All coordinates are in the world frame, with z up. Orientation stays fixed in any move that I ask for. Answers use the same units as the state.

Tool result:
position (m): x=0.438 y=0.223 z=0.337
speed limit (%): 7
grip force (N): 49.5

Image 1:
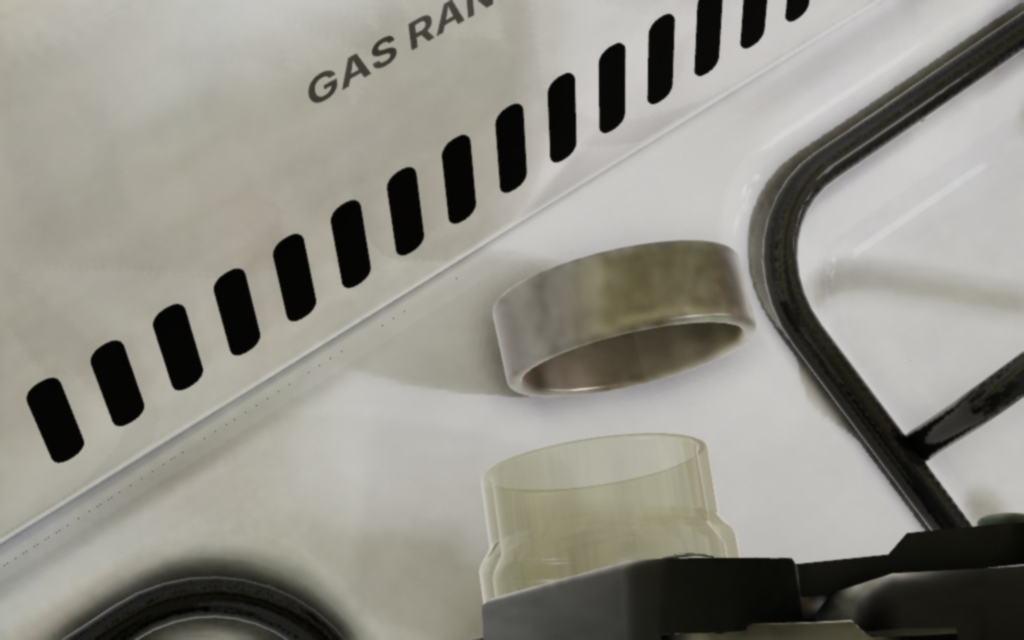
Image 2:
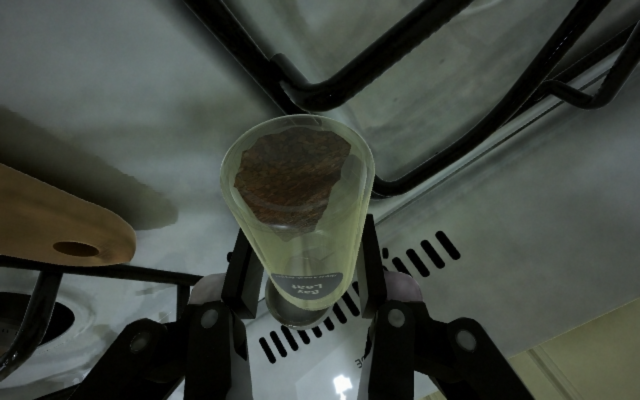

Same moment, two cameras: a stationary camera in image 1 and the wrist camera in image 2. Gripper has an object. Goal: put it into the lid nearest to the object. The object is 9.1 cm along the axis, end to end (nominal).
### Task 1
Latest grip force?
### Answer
49.5 N
